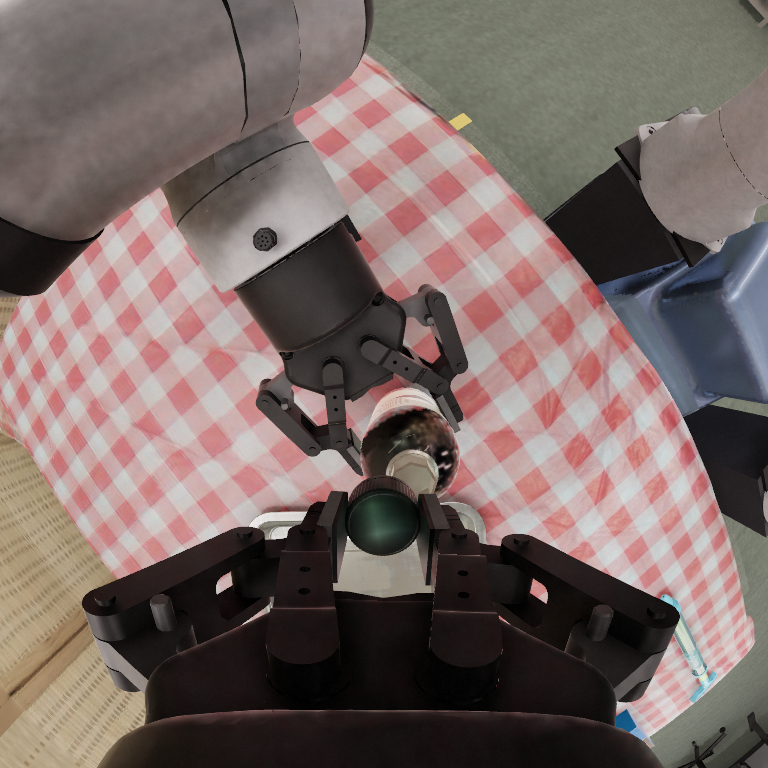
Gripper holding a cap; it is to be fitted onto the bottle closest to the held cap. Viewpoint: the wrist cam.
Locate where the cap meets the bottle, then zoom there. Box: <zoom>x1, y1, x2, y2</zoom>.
<zoom>300, 420, 450, 570</zoom>
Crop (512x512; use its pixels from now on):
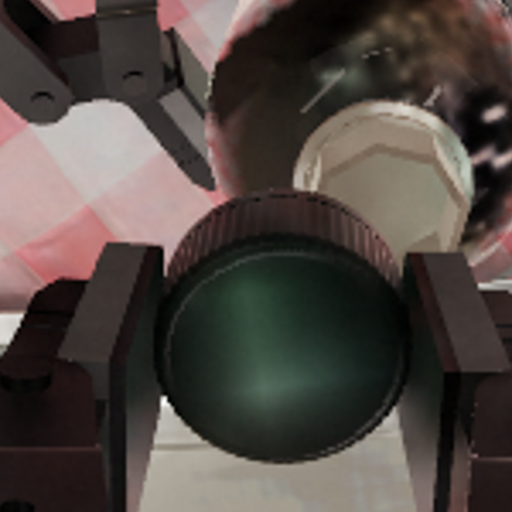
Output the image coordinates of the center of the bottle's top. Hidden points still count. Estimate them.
(387, 221)
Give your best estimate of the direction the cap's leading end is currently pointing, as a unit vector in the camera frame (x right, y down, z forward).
[0.00, -0.08, 1.00]
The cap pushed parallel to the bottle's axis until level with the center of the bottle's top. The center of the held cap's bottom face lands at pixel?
(290, 210)
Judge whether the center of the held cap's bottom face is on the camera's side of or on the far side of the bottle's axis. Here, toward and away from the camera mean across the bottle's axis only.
camera's side
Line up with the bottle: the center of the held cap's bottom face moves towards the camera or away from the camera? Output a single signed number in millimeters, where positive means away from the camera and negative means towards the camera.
+2.0
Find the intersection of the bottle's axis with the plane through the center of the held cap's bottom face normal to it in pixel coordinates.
(398, 311)
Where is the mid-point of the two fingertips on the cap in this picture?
(281, 344)
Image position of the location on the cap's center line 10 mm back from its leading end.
(283, 332)
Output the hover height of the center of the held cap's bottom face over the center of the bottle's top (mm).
33.1
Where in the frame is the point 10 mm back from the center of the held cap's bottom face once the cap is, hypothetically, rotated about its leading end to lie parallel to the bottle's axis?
(280, 333)
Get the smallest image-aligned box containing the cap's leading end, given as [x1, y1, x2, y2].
[164, 187, 402, 404]
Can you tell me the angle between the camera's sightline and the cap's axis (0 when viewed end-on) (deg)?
23.1
